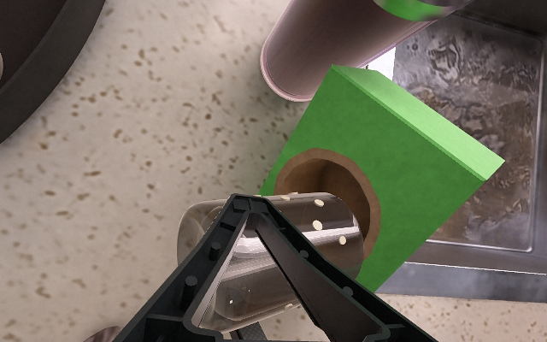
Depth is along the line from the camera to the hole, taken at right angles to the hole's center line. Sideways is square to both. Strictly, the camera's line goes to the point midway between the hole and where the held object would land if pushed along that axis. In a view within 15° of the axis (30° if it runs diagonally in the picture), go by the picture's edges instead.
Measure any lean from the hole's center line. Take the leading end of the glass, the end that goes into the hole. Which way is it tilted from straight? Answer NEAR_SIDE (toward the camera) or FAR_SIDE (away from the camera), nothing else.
NEAR_SIDE
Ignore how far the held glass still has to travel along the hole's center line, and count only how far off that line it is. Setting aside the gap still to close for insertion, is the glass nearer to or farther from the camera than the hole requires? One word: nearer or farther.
nearer
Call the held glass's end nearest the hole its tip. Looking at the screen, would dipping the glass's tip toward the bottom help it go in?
No
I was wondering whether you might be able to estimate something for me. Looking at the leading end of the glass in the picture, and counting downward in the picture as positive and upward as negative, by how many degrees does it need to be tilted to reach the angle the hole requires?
-13°
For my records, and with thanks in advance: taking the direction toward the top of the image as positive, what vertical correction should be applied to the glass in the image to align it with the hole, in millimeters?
+14 mm
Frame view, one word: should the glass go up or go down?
up
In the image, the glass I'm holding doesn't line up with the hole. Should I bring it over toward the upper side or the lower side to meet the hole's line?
upper
